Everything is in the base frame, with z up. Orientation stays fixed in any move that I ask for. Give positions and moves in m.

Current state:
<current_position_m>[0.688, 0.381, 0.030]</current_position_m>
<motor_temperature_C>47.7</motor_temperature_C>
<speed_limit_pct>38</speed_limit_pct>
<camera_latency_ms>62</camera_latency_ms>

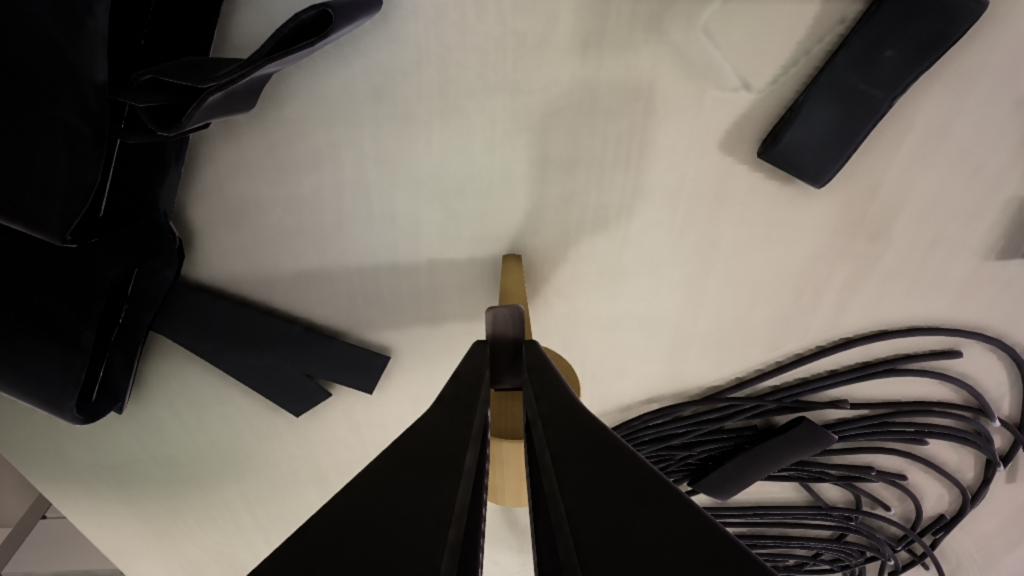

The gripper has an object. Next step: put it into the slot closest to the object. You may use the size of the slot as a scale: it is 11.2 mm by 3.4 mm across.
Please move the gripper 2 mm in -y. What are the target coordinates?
[0.688, 0.379, 0.030]
